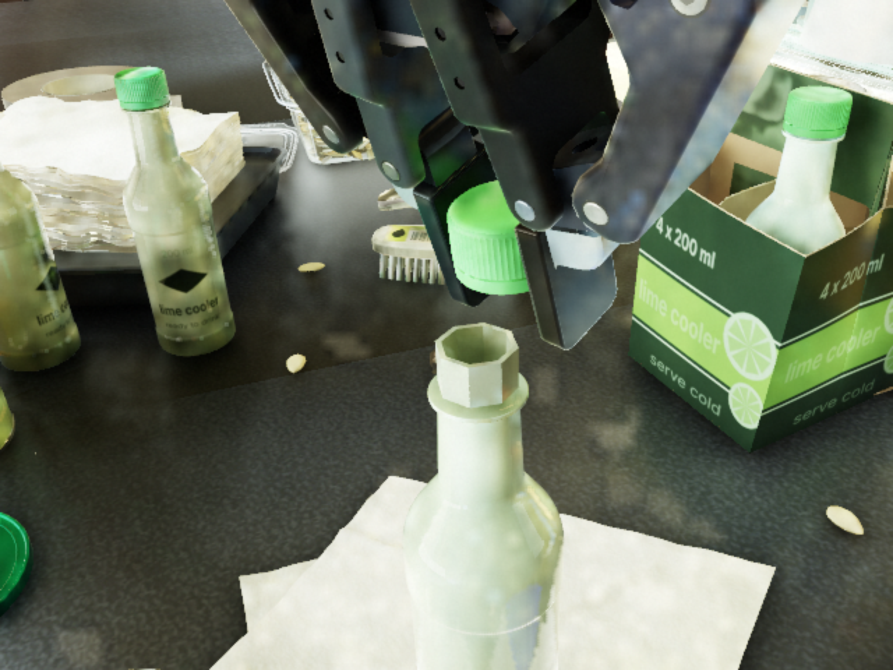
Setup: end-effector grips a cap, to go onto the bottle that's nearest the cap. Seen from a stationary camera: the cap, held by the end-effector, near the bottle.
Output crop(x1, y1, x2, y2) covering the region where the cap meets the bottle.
crop(400, 150, 700, 450)
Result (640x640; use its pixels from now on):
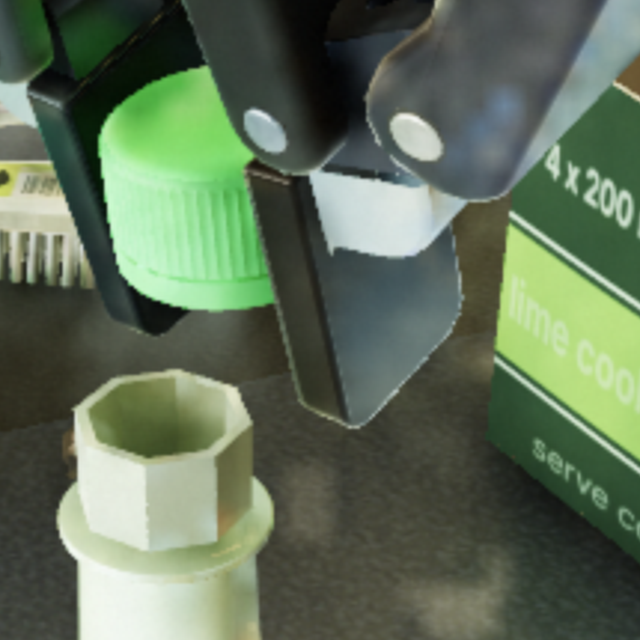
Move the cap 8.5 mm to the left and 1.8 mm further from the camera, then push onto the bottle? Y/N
No. Tilt the cap's rear end 6° to the right and 5° further from the camera, pivoting on its leading end. Then make that move, and push it straight on.
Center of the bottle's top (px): (161, 415)
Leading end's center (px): (234, 243)
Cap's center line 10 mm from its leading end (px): (225, 163)
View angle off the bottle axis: 57°
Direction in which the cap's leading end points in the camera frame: [0.14, 0.79, 0.59]
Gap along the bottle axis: 23.5 mm
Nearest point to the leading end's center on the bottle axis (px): (157, 236)
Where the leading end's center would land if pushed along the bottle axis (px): (233, 422)
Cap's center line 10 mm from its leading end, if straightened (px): (234, 159)
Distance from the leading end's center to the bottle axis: 8.7 mm
